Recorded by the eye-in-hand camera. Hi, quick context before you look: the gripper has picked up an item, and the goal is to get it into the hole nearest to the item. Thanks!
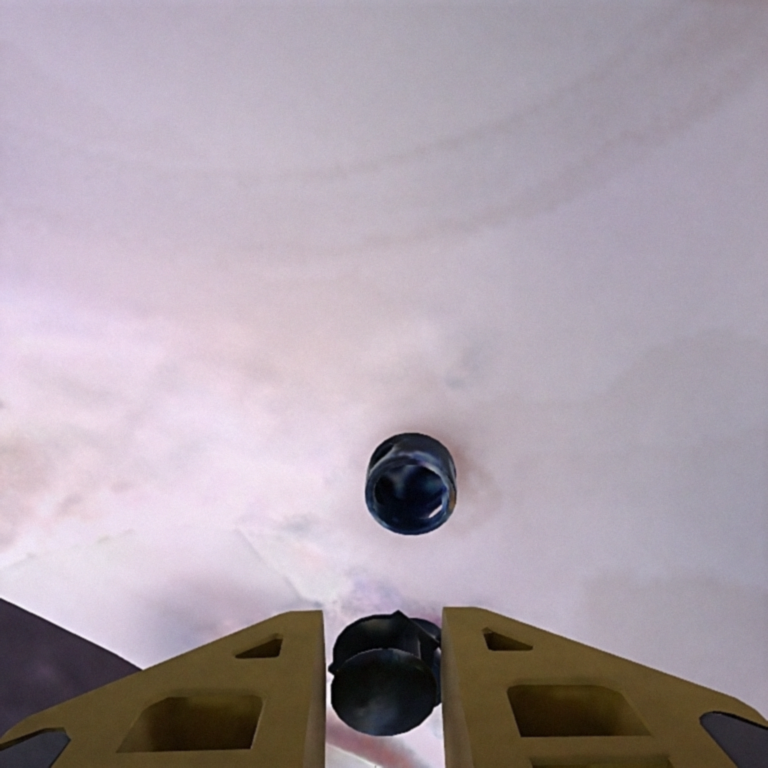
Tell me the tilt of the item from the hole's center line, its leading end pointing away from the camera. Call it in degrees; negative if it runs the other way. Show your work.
If it were straight, the item would be seen about 44° from end-on
It's seen about 43° from end-on
Its tail end leans 44 - 43 = 1° towards the camera, so its leading end points away from the camera
=> 1
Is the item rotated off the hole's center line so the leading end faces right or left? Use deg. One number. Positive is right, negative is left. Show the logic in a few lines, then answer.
Leading end at x=383, y=653
10 mm back along its center line: x=384, y=714
If it were straight, that would be at x=378, y=715
The difference has a component of 6.4 px right
At about 8.47 px/mm, that's 6.4 / 8.47 = 0.8 mm
Its tail end leans asin(0.8 / 10) = 5° that way, so its leading end points left
=> -5
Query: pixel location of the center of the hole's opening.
x=410, y=498
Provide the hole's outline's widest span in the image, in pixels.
76 px
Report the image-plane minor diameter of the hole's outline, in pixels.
64 px
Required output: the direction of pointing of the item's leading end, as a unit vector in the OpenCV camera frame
[-0.02, -0.39, 0.92]
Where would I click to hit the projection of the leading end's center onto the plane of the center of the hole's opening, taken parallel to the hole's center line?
x=395, y=498
